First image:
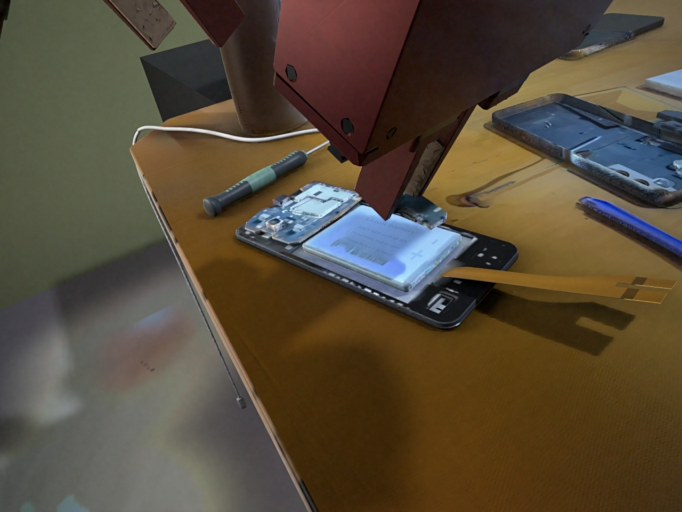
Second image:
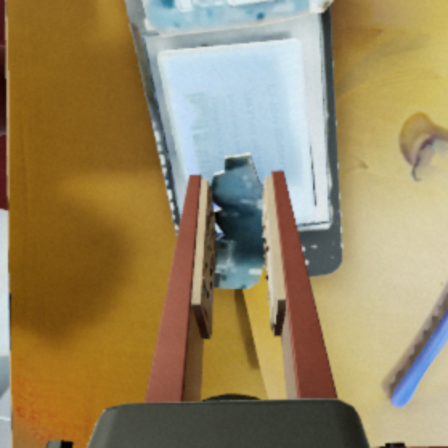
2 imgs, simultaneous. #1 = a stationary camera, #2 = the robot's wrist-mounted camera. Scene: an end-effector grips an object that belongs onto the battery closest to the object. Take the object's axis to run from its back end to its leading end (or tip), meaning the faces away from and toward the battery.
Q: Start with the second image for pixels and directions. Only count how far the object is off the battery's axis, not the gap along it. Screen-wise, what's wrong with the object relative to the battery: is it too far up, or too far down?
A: It's too far down on the screen.
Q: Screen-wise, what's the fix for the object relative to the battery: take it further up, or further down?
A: Take it further up on the screen.
